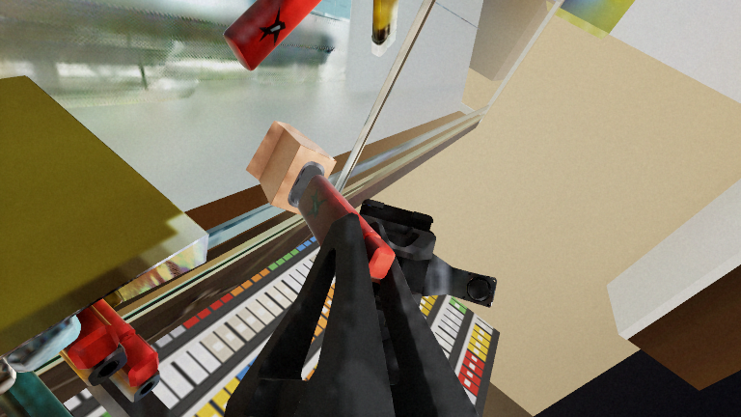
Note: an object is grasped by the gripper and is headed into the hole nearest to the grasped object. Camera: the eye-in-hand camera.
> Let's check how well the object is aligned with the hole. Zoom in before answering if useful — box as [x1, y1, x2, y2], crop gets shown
[260, 110, 370, 220]
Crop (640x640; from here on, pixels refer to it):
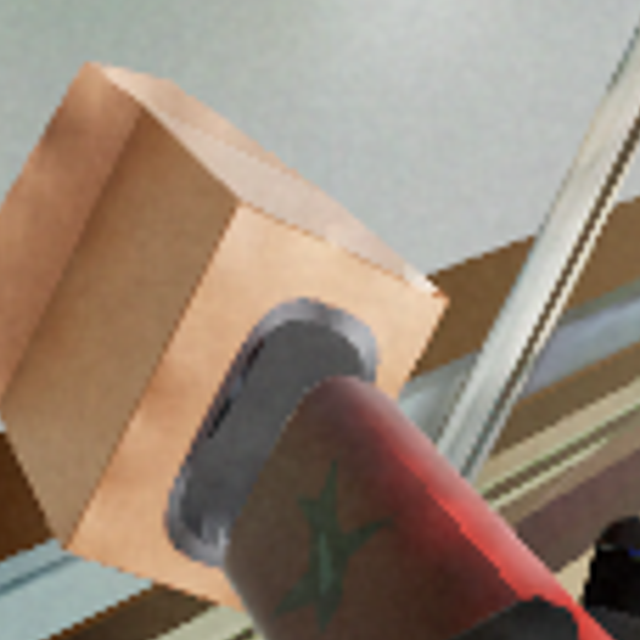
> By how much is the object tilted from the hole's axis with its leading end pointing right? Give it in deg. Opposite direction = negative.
1
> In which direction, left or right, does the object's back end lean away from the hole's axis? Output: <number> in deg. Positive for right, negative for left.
-1
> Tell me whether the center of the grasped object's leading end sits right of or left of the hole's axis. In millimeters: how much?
Left, 2 mm
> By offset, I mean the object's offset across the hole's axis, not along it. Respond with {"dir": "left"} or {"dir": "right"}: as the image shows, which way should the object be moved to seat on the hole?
{"dir": "right"}
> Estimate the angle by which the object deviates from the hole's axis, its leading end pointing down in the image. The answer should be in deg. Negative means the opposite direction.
0
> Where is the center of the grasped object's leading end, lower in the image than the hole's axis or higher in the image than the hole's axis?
Higher
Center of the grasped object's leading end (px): (303, 483)
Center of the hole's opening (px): (272, 439)
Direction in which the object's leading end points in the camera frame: [-0.42, -0.42, 0.81]
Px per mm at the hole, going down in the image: 8.9
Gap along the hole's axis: 20 mm
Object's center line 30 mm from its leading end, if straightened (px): (409, 620)
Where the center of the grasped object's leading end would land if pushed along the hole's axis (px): (246, 408)
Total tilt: 1 degree
